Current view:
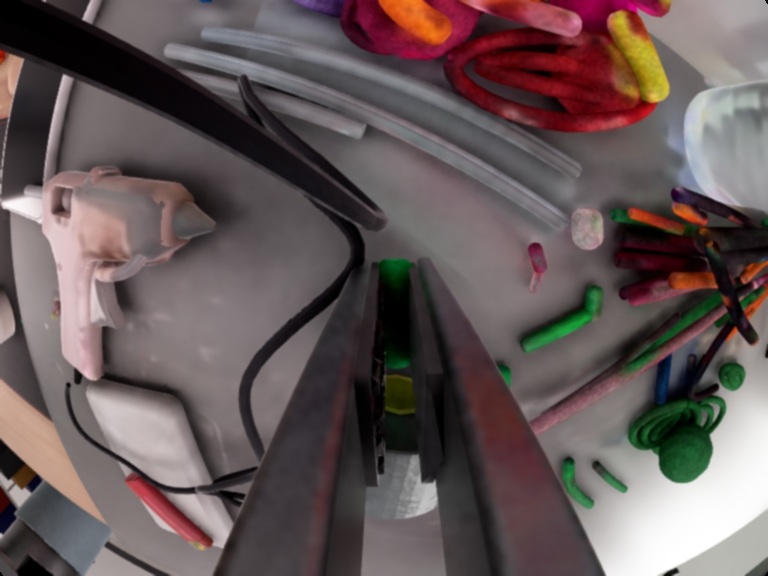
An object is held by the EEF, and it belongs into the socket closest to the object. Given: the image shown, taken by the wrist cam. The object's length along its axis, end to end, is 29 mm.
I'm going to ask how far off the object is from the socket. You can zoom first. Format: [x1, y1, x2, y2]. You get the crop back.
[280, 220, 540, 480]
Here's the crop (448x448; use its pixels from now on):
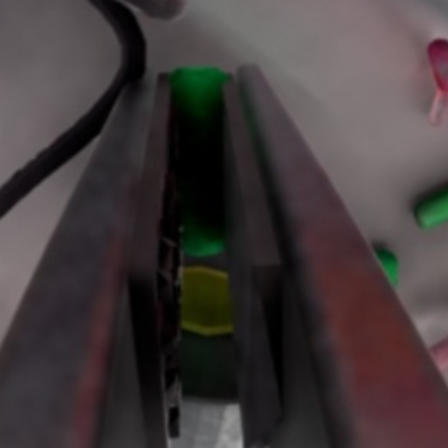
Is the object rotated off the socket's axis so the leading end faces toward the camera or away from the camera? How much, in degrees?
toward, 6 deg
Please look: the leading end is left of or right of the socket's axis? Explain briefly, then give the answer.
Leading end at (201, 248), socket at (203, 297)
Gap along the axis ≈ 11.1 mm
Pushed straight in, it lands at (191, 304)
Its miss has a component of 10.8 px left
Scale that way ≈ 5.89 px/mm
Offset = 10.8 / 5.89 = 1.8 mm
Answer: left
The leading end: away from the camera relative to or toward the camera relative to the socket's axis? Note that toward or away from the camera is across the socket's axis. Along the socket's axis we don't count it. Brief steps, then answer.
Leading end at (201, 248), socket at (203, 297)
Gap along the axis ≈ 11.1 mm
Pushed straight in, it lands at (191, 304)
Its miss has a component of 8.4 px toward the camera
Scale that way ≈ 3.31 px/mm
Offset = 8.4 / 3.31 = 2.5 mm
Answer: toward
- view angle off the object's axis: 67 deg
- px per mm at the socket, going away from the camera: 3.2
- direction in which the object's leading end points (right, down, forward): [0.03, 0.98, 0.17]
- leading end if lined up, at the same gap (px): (213, 243)
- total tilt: 11 deg
